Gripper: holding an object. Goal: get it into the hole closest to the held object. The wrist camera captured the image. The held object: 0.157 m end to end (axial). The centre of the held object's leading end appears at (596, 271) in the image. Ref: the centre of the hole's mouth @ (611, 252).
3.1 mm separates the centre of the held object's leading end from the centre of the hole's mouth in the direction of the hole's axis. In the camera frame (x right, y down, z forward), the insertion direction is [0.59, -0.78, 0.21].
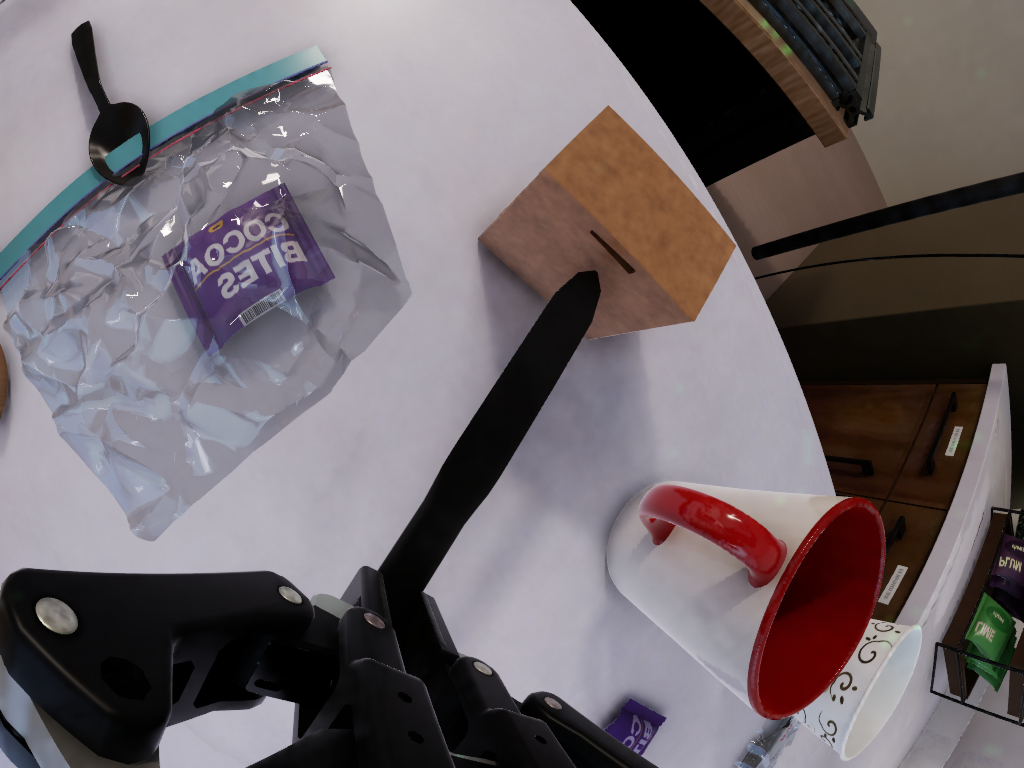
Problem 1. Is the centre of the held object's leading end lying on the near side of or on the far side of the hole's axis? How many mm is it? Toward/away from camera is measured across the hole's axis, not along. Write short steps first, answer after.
Leading end at (596, 271), hole at (611, 252)
Gap along the axis ≈ 3.1 mm
Pushed straight in, it lands at (601, 265)
Its miss has a component of 16.2 px to the far side
Scale that way ≈ 1.58 px/mm
Offset = 16.2 / 1.58 = 10.3 mm
Answer: Far side, 10.3 mm
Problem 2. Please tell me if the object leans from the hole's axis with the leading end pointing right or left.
Left
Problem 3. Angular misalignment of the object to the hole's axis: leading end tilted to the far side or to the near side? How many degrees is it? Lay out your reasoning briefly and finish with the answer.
If it were straight, the object would be seen about 60° from end-on
It's seen about 61° from end-on
Its tail end leans 61 - 60 = 1° to the far side, so its leading end points to the near side
Answer: Near side, 1°
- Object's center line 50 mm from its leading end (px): (517, 395)
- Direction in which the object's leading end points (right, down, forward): [0.53, -0.82, 0.20]
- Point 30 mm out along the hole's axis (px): (559, 321)
